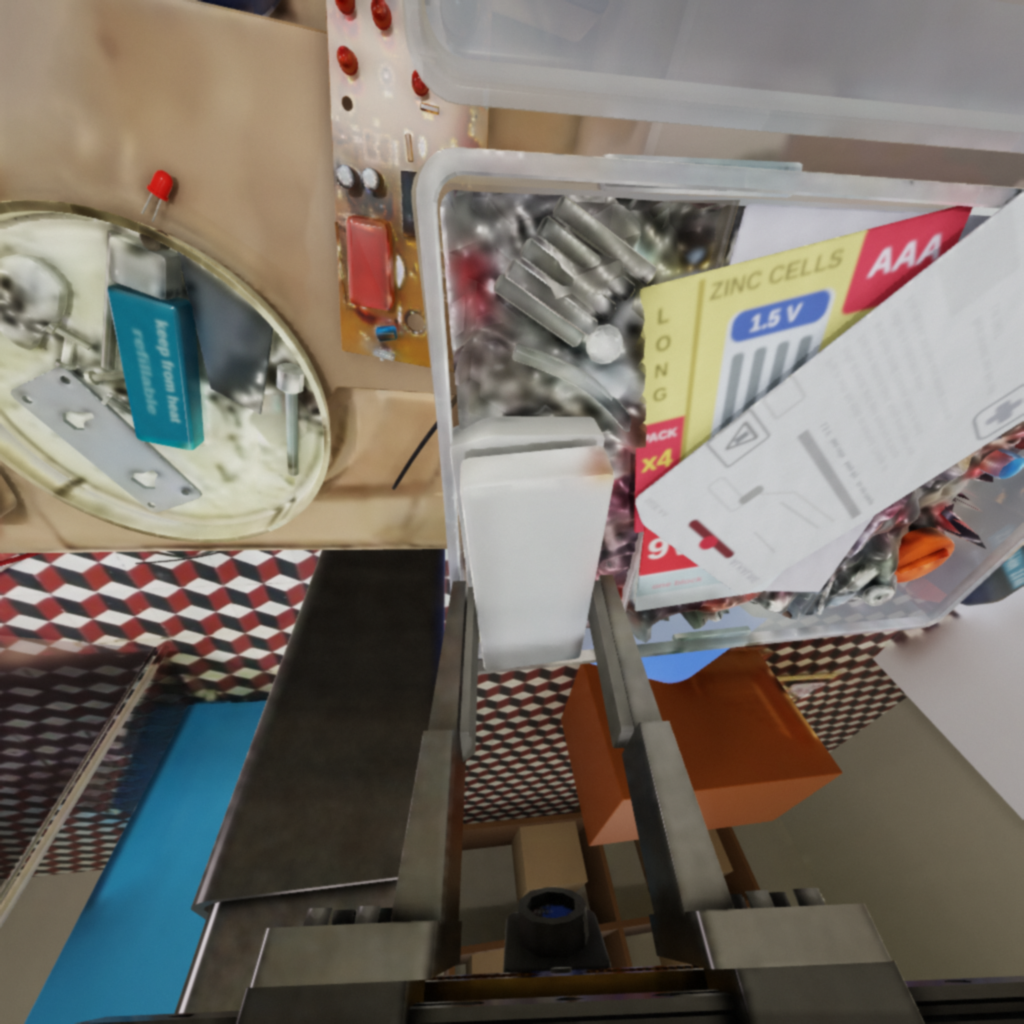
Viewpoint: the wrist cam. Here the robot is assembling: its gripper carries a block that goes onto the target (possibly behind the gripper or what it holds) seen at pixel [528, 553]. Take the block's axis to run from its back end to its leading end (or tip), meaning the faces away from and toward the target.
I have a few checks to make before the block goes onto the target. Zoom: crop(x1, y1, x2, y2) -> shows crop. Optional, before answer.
crop(350, 400, 710, 760)
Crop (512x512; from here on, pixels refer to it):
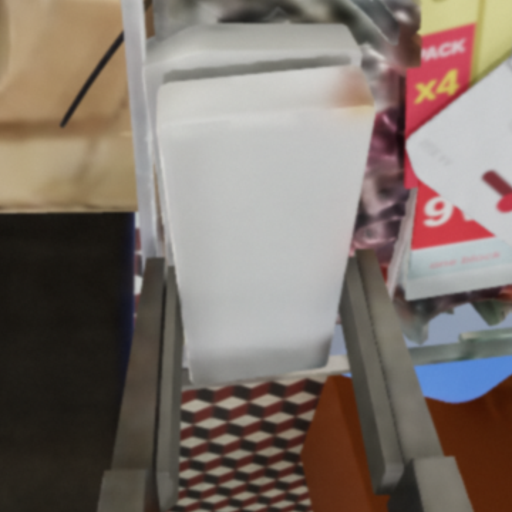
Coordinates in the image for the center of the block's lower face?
[258, 237]
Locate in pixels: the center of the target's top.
[253, 217]
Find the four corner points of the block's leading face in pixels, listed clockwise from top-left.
[155, 82], [364, 63], [320, 332], [189, 348]
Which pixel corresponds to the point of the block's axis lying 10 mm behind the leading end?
[266, 274]
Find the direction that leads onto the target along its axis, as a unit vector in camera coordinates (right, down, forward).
[-0.13, -0.61, 0.79]
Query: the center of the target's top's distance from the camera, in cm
12.9 cm
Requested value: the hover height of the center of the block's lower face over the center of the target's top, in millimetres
6.2 mm
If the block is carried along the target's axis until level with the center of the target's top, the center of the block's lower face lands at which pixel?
[253, 217]
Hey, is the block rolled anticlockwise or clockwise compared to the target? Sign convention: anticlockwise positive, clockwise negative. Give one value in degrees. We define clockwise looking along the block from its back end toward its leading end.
+1
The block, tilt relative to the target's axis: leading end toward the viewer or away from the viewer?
toward
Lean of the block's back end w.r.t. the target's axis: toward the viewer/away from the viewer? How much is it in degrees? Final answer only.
away, 4°
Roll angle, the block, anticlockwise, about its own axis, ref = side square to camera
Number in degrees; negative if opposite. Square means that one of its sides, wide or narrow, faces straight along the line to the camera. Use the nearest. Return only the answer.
-9
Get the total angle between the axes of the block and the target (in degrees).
4°
